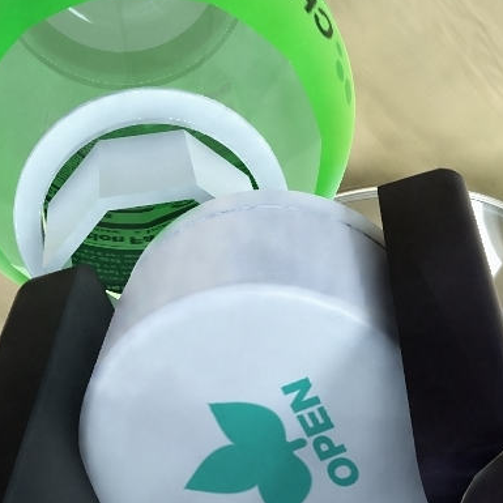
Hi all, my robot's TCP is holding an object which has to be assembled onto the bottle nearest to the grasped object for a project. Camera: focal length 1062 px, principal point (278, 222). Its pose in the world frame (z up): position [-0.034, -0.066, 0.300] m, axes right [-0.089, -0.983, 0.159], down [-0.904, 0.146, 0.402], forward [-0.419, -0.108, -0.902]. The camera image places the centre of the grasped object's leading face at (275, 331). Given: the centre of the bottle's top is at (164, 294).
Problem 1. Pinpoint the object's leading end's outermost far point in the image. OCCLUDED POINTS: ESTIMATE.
(300, 460)
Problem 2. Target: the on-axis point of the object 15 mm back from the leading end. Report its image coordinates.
(267, 417)
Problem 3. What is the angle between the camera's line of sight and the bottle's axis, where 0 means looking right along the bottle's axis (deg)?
28
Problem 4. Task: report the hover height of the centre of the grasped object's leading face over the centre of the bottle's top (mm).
8.3
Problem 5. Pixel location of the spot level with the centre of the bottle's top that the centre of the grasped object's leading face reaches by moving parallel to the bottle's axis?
(263, 291)
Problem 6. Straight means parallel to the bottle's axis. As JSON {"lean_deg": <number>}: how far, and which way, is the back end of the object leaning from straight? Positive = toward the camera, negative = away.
{"lean_deg": 3}
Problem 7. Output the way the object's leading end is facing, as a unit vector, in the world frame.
[-0.04, -0.20, -0.98]
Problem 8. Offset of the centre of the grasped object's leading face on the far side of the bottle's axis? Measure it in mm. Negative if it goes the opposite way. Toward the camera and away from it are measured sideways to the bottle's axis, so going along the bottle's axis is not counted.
2.2
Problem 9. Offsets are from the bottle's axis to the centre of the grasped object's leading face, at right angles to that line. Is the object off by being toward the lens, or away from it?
Away from the lens, 2.2 mm.
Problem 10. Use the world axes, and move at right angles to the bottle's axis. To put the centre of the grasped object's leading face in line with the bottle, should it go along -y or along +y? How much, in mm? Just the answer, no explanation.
10.1 mm +y
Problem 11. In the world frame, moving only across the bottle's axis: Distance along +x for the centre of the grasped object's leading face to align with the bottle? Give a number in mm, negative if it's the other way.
1.4
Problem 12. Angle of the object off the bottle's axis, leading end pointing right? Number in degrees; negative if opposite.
11
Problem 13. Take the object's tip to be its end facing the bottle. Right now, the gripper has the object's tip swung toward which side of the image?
Right
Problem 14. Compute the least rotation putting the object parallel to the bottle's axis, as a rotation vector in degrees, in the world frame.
[11, -2, 0]
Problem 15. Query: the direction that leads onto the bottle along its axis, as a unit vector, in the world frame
[0.00, 0.00, -1.00]
